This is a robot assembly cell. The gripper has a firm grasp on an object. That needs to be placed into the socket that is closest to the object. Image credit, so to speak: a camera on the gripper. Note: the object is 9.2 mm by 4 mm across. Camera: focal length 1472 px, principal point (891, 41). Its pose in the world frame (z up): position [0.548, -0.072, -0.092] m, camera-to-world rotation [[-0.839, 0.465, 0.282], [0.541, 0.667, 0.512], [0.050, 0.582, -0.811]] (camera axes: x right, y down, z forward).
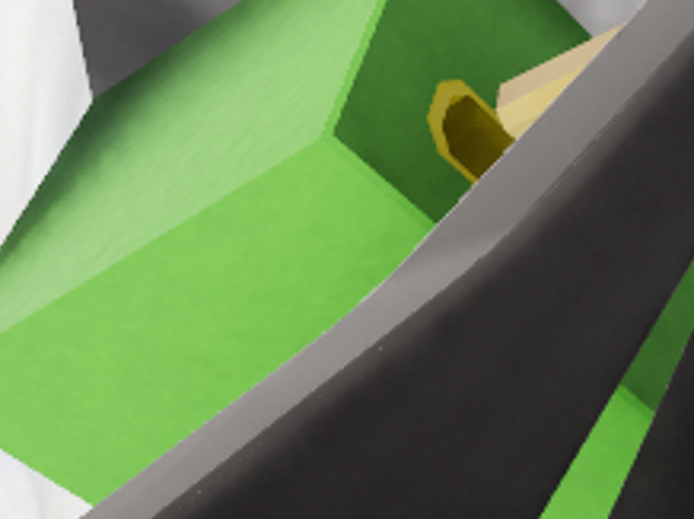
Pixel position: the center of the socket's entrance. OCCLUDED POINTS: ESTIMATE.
(507, 167)
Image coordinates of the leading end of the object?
(548, 136)
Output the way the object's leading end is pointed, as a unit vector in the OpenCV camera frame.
[-0.85, 0.39, 0.36]
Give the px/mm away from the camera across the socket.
8.4
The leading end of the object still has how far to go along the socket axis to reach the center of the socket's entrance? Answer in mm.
4 mm
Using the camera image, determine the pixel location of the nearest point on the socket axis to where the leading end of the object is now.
(549, 143)
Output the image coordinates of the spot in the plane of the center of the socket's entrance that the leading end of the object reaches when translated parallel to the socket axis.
(506, 160)
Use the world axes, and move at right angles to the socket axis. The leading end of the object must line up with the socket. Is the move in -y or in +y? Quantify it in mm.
0 mm
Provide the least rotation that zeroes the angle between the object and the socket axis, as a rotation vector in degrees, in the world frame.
[0, -6, 1]
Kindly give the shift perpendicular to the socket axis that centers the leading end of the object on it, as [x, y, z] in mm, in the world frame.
[0.0, 0.2, 0.5]
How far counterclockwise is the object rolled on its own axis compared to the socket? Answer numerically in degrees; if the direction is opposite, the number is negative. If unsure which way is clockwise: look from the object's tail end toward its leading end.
9
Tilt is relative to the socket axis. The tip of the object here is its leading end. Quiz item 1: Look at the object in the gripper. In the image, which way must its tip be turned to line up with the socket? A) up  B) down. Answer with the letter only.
B
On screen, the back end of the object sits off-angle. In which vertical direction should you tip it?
Up
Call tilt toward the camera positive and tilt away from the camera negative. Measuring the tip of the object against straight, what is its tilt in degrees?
-5°
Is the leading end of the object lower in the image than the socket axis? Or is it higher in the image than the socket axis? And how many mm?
0 mm
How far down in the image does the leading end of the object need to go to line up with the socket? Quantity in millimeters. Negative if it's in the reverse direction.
0
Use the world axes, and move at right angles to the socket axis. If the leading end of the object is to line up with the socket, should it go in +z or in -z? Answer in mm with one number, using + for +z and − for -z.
0
